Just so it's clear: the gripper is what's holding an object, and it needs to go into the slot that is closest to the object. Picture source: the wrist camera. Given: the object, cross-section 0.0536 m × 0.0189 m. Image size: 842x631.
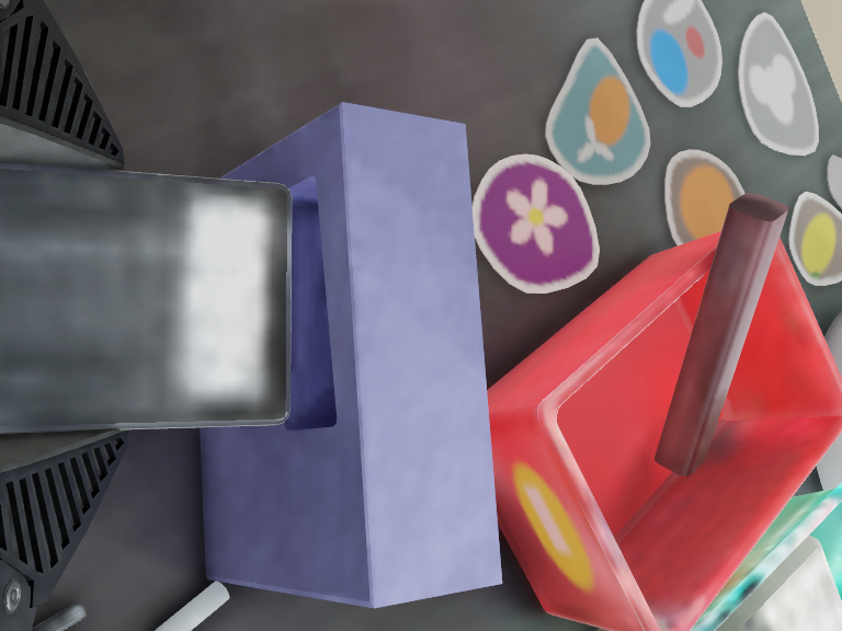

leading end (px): (282, 303)

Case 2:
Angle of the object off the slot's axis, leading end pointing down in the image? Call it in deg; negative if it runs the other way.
0
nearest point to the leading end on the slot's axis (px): (270, 303)

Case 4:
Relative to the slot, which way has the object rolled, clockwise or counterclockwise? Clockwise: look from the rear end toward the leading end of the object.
clockwise

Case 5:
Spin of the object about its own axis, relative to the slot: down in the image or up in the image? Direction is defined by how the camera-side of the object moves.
down
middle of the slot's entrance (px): (303, 304)

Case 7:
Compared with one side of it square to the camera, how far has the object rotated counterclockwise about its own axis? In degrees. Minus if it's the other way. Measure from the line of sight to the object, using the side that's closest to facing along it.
0
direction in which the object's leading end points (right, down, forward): [0.91, 0.02, 0.41]
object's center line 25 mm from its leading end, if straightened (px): (178, 300)
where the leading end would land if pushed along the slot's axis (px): (315, 304)

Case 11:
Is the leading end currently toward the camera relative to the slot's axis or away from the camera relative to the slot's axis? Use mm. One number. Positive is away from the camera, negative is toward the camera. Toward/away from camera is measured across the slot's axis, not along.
-6.0

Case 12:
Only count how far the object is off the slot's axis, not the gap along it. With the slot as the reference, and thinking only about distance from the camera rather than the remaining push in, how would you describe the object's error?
Closer to the camera than the target

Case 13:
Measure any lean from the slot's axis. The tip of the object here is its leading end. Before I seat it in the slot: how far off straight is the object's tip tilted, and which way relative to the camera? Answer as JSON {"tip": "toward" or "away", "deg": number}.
{"tip": "toward", "deg": 12}
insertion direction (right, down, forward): [0.81, 0.02, 0.59]
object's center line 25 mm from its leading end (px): (171, 301)
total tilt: 12°
